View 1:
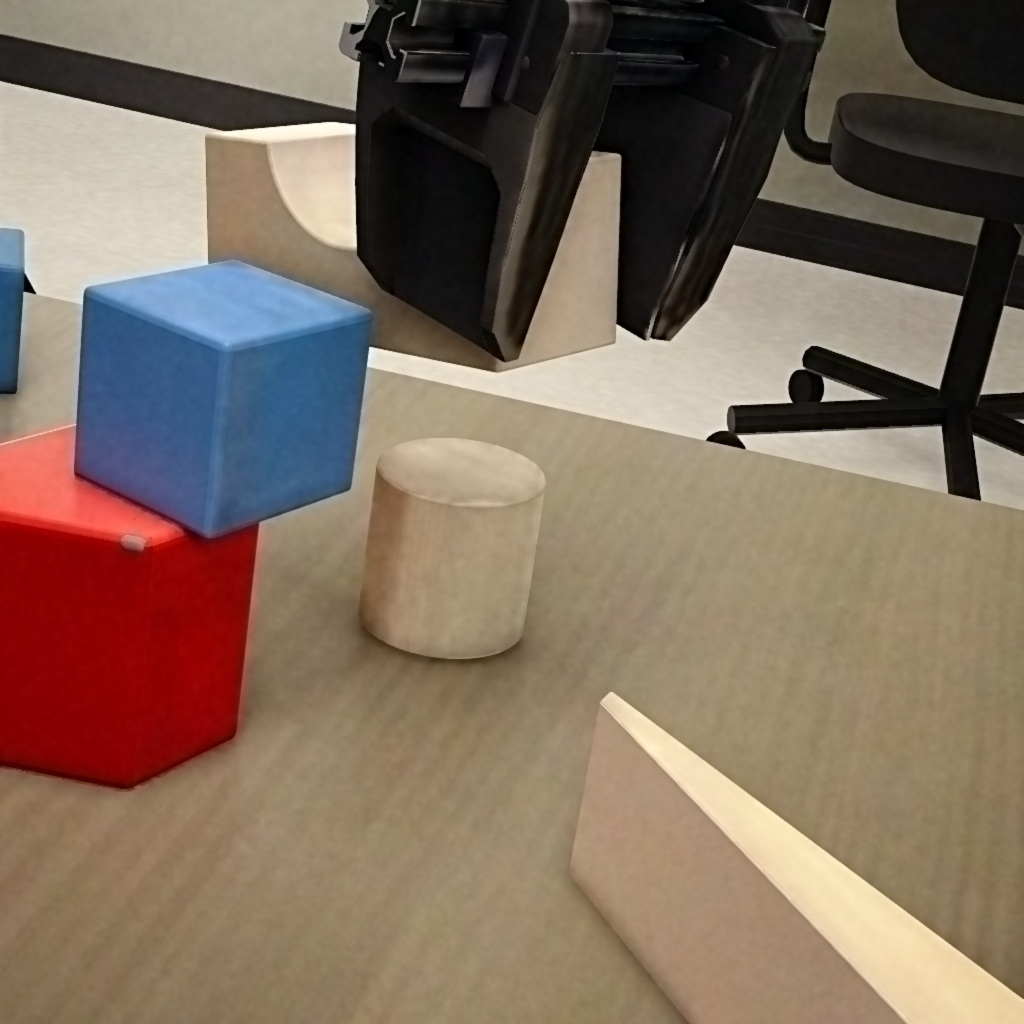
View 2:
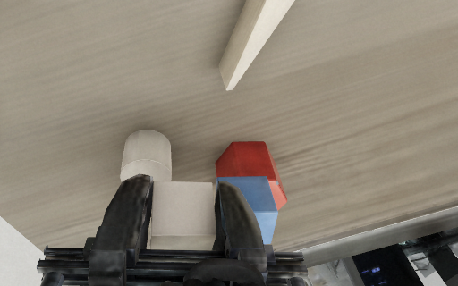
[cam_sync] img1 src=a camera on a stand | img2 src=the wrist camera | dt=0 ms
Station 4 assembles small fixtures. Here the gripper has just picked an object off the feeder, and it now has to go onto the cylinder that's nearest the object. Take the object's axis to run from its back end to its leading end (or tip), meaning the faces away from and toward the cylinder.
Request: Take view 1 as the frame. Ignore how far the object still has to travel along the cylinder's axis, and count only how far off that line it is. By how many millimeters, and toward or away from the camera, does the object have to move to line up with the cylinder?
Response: 13.9 mm away from the camera.
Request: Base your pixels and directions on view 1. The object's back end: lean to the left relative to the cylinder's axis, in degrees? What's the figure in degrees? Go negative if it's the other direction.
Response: +7
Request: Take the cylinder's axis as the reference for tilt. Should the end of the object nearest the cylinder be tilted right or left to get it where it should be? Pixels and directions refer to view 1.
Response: left
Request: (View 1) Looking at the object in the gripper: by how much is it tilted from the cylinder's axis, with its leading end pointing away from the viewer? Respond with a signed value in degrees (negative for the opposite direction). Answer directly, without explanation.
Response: -6
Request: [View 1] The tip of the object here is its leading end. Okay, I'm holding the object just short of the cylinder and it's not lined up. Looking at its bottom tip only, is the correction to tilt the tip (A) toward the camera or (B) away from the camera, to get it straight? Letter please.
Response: B
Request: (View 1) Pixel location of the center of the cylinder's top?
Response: (461, 469)
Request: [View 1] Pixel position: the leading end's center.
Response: (406, 328)
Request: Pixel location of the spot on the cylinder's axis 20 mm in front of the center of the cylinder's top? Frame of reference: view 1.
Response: (478, 359)
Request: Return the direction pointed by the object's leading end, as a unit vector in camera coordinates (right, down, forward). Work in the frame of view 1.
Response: [-0.02, 0.95, 0.30]
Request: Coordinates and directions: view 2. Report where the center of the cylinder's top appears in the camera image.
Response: (146, 178)
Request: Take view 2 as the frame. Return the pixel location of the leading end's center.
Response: (178, 215)
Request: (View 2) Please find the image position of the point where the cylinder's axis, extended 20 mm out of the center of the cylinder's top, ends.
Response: (144, 202)
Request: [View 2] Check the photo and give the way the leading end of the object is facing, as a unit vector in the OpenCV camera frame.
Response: [-0.10, -0.74, 0.67]
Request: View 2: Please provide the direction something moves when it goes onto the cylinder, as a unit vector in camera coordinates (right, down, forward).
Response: [-0.13, -0.61, 0.78]
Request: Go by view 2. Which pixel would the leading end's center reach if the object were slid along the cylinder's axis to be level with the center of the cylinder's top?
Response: (177, 179)
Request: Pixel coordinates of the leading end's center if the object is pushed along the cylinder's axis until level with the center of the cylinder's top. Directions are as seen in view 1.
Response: (385, 490)
